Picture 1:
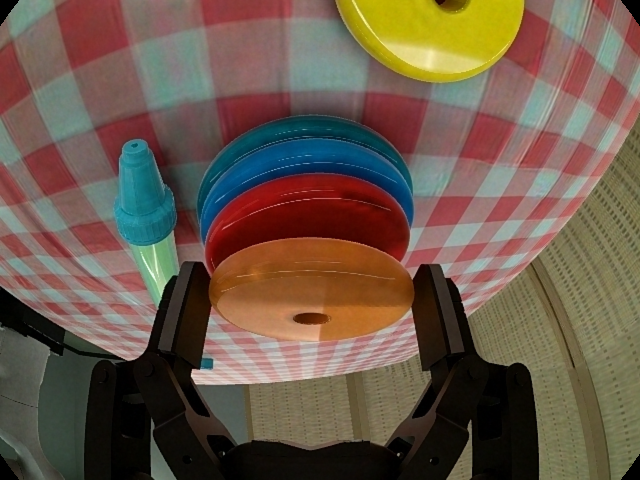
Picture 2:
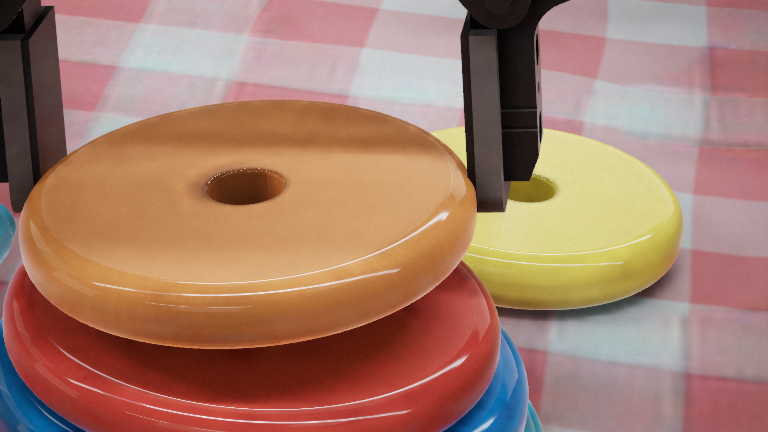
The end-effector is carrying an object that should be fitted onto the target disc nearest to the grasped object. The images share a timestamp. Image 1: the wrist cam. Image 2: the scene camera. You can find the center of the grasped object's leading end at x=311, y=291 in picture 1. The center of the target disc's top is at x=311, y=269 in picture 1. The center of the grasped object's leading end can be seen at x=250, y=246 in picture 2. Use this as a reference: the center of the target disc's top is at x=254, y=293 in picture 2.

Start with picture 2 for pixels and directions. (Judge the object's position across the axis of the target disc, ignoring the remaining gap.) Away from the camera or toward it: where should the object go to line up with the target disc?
Away from it
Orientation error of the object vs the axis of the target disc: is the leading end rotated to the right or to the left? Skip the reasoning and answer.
Right
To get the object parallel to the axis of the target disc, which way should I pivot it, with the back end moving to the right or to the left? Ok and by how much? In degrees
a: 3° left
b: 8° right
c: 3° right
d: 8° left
b
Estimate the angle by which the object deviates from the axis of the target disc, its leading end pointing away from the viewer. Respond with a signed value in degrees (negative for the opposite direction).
0
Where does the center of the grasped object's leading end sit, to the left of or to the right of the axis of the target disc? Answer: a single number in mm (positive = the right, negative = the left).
-1.3
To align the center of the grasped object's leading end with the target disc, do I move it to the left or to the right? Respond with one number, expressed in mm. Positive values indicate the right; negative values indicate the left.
1.3
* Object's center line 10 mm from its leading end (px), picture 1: x=311, y=312
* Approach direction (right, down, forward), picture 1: [-0.14, -0.79, 0.59]
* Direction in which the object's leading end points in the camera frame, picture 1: [-0.01, -0.81, 0.59]
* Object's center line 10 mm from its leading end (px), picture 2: x=246, y=199
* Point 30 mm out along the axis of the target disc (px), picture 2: x=263, y=155
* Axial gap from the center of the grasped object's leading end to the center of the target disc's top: 10.9 mm
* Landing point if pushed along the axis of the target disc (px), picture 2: x=247, y=295
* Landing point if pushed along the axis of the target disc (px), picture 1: x=308, y=270
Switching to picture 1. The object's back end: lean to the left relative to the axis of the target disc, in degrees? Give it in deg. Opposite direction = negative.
8
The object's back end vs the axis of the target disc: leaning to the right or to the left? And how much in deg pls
Left, 8°
